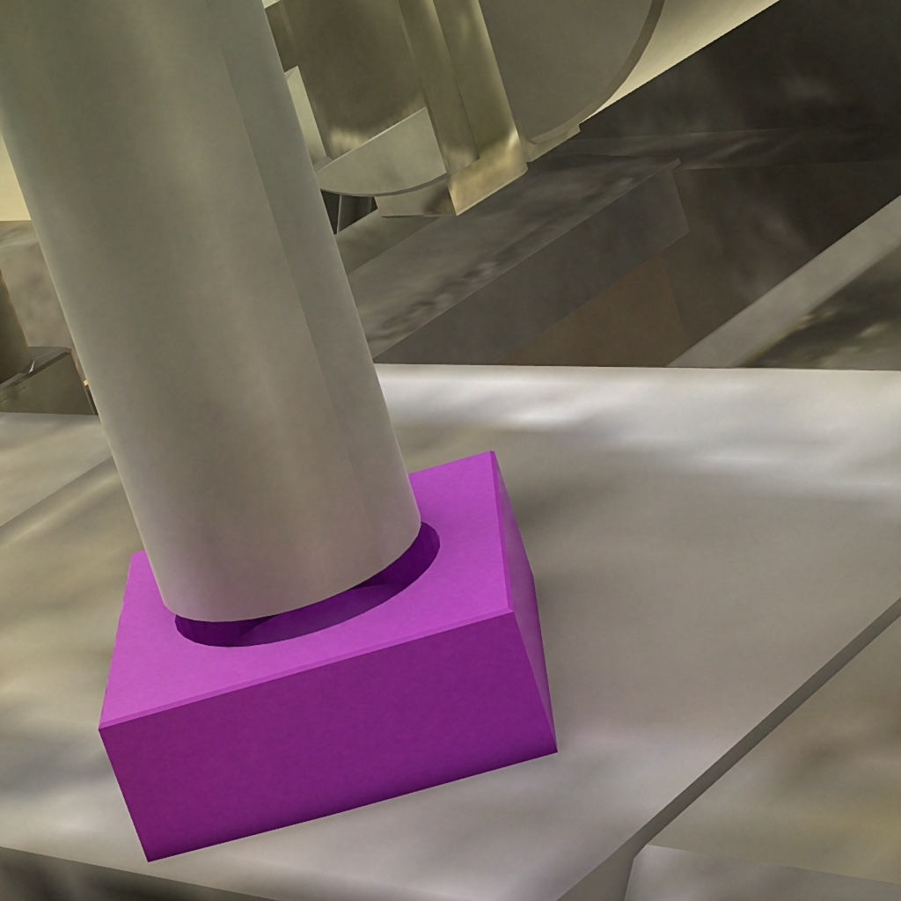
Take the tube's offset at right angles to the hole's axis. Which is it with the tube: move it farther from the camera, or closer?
Move it closer to the camera, 4 mm.
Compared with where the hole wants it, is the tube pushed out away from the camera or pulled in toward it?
Pushed out
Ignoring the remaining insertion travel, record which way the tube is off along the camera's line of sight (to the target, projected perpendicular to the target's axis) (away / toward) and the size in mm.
Away, 4 mm
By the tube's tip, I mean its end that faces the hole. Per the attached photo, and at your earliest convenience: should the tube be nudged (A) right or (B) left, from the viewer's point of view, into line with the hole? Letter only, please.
A
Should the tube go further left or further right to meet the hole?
right
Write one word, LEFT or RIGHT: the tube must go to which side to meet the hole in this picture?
RIGHT
